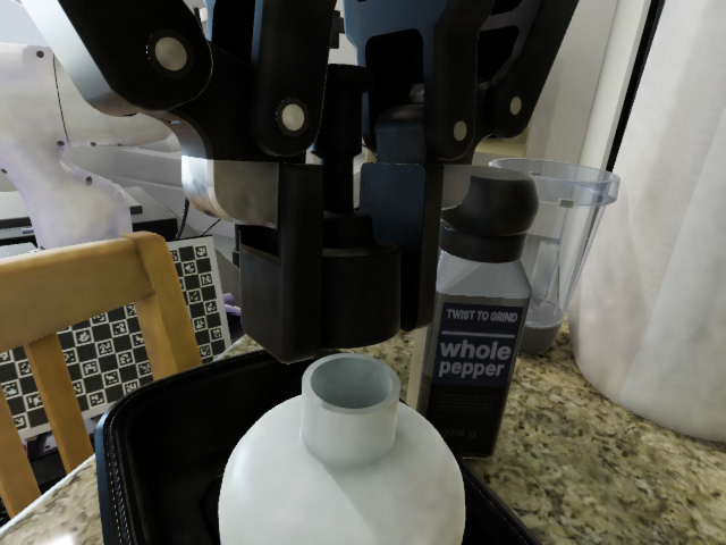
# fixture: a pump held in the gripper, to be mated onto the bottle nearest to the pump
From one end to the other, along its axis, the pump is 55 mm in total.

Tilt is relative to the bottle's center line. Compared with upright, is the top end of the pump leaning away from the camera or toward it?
away
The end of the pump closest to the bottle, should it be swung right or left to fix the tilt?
It should be swung left.
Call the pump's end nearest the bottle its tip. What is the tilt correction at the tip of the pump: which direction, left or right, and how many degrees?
Left, 4°
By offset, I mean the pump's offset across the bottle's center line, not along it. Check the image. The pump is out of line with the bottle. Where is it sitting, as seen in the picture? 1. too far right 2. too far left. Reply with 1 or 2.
2
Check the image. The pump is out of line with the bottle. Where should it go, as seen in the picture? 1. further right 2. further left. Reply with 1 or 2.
1
